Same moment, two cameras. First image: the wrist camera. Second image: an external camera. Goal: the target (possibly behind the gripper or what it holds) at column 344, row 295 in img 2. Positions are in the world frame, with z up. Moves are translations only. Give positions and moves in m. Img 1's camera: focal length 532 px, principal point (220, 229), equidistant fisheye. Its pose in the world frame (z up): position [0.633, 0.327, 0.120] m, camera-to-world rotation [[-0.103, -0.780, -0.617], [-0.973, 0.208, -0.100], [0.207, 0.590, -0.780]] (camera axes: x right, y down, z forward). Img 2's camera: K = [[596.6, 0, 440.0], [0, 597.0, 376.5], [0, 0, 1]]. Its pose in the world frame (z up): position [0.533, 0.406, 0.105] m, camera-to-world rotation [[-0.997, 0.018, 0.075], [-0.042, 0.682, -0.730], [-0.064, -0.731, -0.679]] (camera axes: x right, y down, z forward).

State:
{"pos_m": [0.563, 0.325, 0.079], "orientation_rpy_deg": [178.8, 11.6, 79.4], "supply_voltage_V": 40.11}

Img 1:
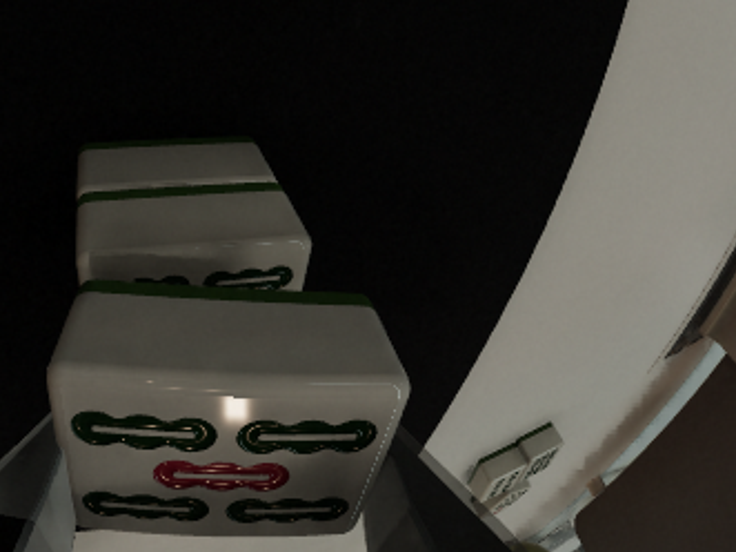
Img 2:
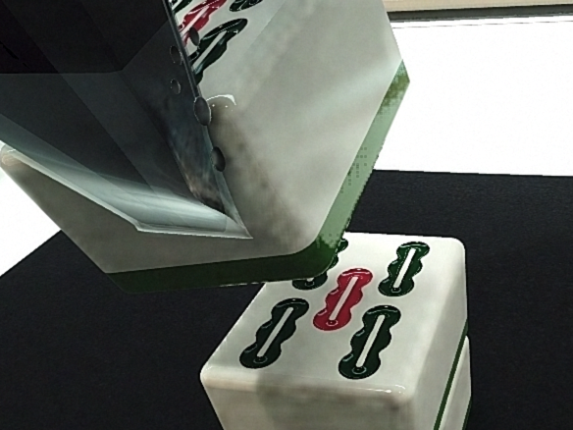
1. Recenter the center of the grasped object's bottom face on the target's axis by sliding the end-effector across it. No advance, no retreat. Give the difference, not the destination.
[-0.006, 0.001, 0.000]

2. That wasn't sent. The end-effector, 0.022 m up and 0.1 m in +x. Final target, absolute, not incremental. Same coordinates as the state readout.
[0.663, 0.325, 0.101]
